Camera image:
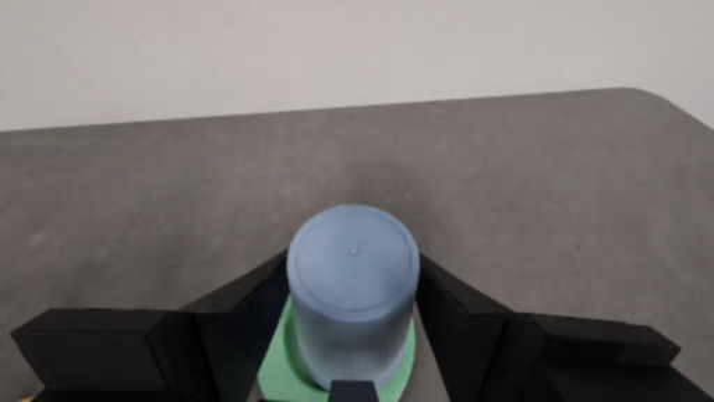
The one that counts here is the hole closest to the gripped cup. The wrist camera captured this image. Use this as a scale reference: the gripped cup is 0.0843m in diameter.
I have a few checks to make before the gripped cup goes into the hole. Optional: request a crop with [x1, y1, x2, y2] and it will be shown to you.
[250, 162, 490, 402]
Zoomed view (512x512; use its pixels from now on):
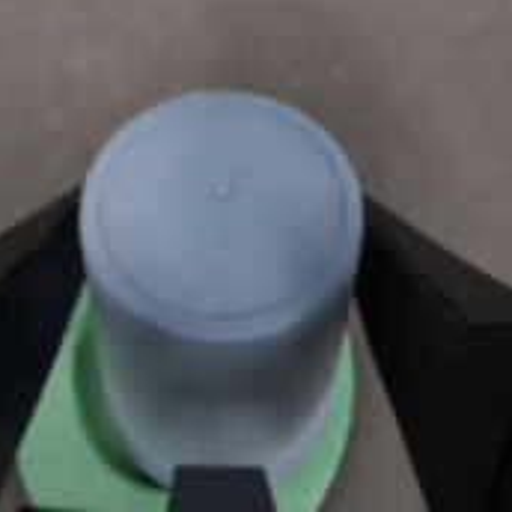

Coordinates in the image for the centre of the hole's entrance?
(183, 352)

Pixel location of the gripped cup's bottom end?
(219, 347)

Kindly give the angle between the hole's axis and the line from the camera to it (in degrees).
5 deg

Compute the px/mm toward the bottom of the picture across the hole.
2.9

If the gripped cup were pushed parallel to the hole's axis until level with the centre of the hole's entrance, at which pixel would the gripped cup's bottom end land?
(219, 350)

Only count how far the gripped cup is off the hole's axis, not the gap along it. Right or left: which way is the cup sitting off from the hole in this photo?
right

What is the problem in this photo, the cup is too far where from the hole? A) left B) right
B

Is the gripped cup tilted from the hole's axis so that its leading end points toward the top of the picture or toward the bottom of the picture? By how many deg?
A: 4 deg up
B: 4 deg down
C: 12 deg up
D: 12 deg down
D

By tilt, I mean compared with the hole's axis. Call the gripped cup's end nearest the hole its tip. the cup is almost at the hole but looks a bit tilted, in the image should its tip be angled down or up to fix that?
its tip should be angled up.
